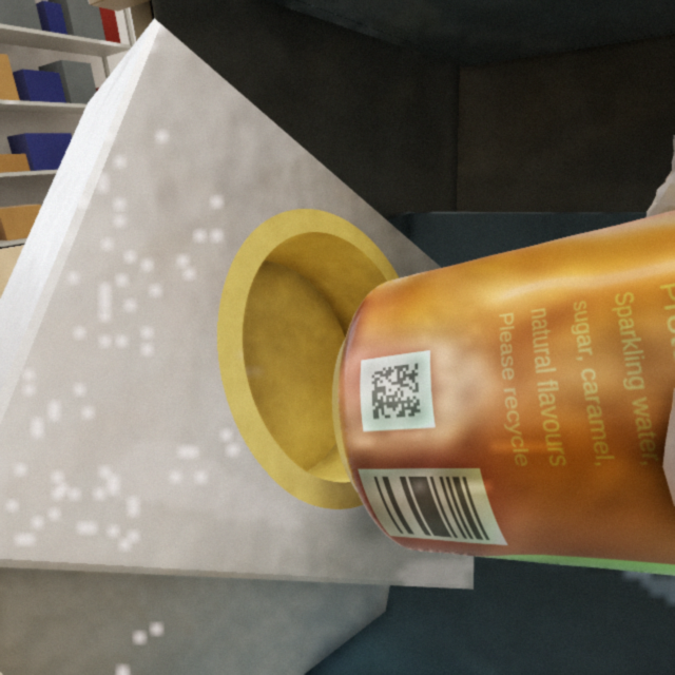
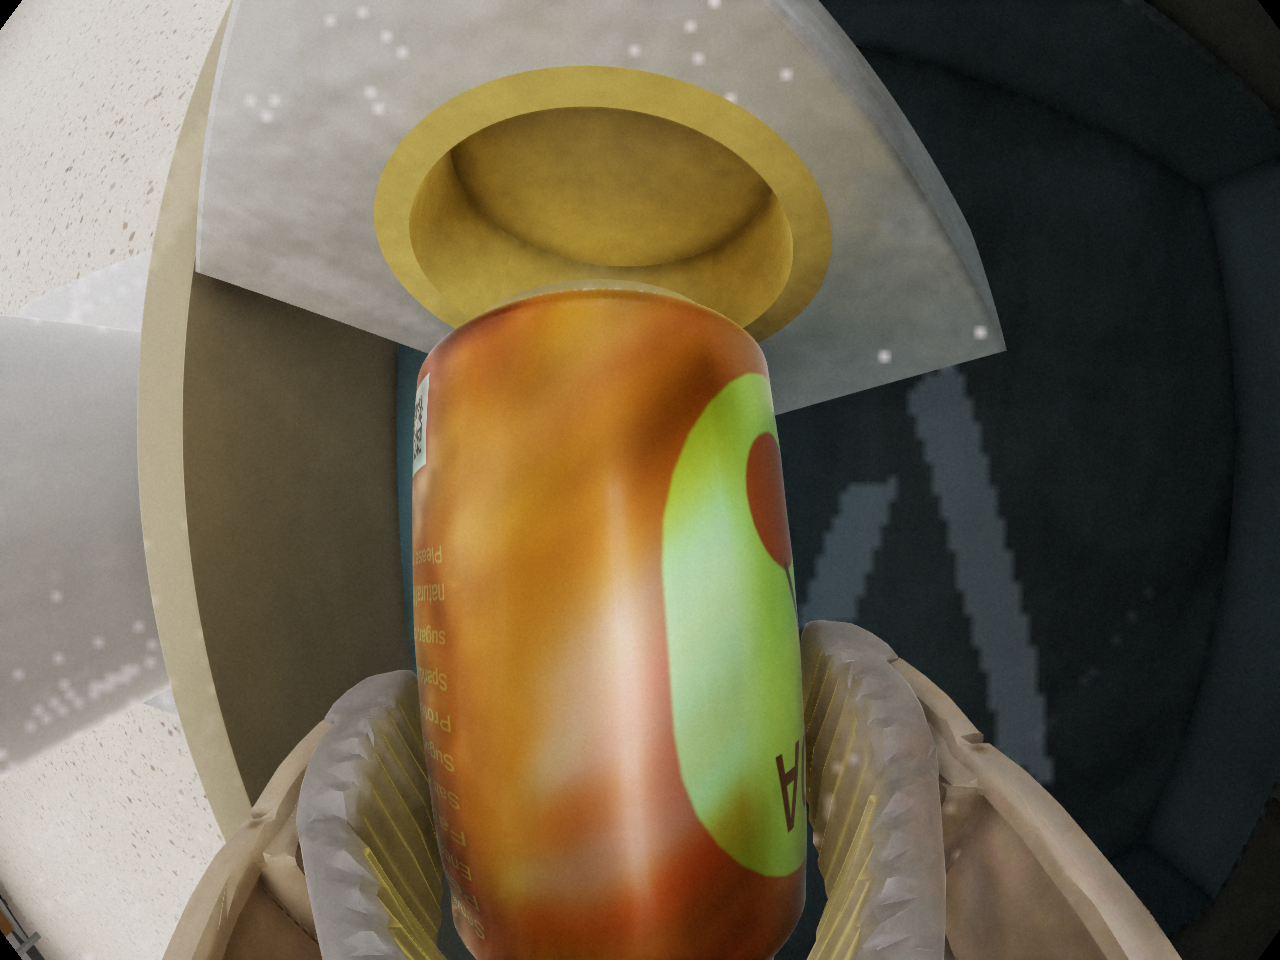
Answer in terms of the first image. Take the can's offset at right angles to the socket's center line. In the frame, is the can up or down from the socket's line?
It's down from the line in the frame.
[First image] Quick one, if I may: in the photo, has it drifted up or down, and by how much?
Down, 16.8 mm
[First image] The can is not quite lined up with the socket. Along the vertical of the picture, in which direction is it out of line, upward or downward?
Downward
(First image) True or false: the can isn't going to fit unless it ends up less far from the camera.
True
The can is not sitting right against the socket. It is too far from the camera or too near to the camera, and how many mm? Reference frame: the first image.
Too far from the camera, by 4.1 mm.
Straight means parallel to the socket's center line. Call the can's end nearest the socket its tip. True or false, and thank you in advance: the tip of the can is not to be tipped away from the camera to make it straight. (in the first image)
False
